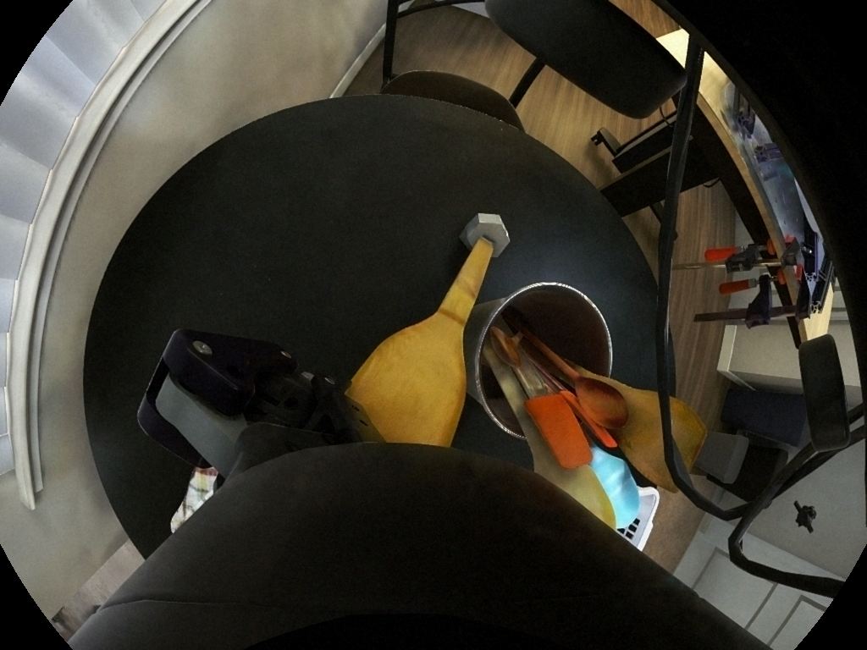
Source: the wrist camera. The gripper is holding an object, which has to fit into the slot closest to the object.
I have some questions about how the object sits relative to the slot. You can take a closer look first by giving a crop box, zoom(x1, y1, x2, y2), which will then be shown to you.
zoom(420, 200, 520, 300)
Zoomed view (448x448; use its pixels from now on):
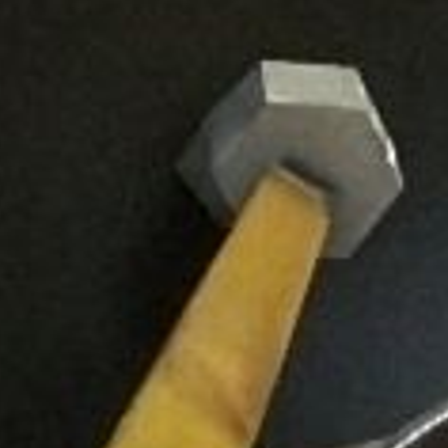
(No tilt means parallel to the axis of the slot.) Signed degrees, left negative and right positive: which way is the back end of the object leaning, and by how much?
-11.4°
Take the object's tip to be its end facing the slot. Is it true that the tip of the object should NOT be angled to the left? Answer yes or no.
no
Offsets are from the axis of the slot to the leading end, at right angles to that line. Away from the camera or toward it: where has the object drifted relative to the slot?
Away from it
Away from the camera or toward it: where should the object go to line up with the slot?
Toward it
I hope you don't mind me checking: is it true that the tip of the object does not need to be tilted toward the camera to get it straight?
No
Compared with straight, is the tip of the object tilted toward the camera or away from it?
The tip is tilted 7.0° away from the camera.
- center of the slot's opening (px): [308, 181]
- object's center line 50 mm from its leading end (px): [262, 267]
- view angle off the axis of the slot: 24.2 degrees
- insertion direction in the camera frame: [0.08, -0.62, 0.78]
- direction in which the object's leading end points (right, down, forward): [0.30, -0.53, 0.79]
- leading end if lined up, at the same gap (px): [308, 186]
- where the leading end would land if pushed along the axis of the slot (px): [296, 191]
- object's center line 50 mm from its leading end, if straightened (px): [309, 287]
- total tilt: 13.4 degrees
